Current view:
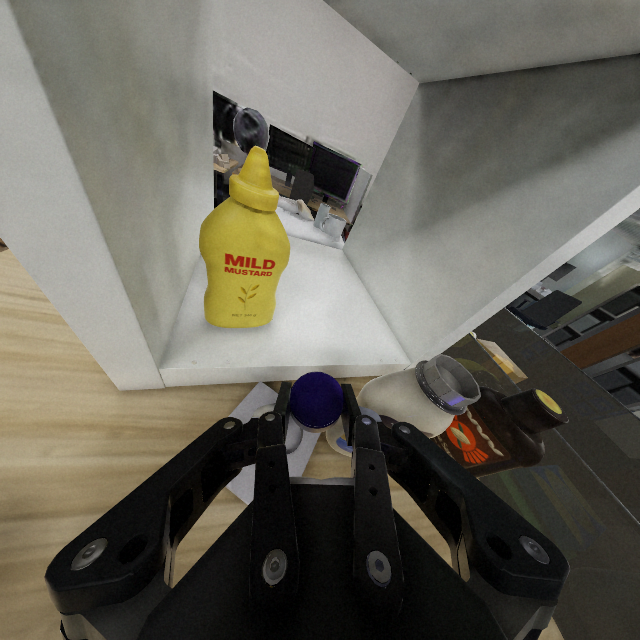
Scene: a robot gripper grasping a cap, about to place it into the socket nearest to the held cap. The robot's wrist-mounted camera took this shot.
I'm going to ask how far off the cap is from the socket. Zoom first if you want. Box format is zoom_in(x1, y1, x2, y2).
zoom_in(200, 330, 350, 480)
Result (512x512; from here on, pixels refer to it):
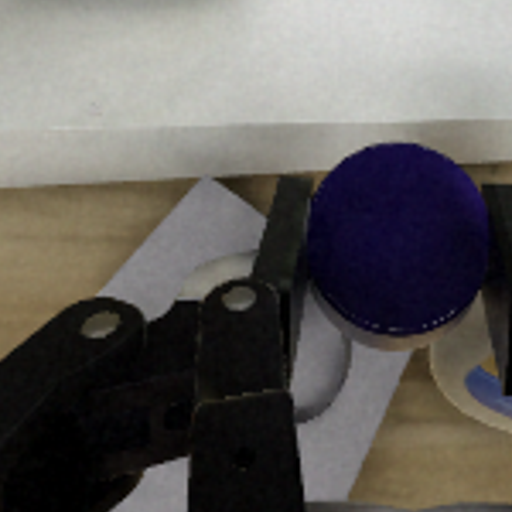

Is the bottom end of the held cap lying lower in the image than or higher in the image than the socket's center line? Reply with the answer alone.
lower

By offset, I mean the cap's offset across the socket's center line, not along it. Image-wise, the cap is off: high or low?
Low

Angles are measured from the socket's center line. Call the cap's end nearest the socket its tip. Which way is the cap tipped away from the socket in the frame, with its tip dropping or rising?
rising

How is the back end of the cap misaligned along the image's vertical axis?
Tilted down

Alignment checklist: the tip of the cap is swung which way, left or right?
right

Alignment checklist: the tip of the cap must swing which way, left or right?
left
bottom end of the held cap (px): [395, 249]
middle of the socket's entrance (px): [288, 346]
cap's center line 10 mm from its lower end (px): [398, 234]
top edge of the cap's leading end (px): [397, 163]
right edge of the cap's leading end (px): [484, 255]
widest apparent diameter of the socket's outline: 150 px
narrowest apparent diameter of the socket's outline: 131 px
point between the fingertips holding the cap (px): [396, 214]
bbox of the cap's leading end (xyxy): [305, 163, 483, 352]
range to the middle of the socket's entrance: 23.5 cm
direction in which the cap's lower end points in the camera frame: [-0.07, 0.65, 0.76]

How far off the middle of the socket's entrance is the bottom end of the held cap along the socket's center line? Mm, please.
Unclear from this far: probably 68 to 93 mm. A closer look would help.
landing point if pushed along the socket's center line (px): [304, 355]
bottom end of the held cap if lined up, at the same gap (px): [373, 236]
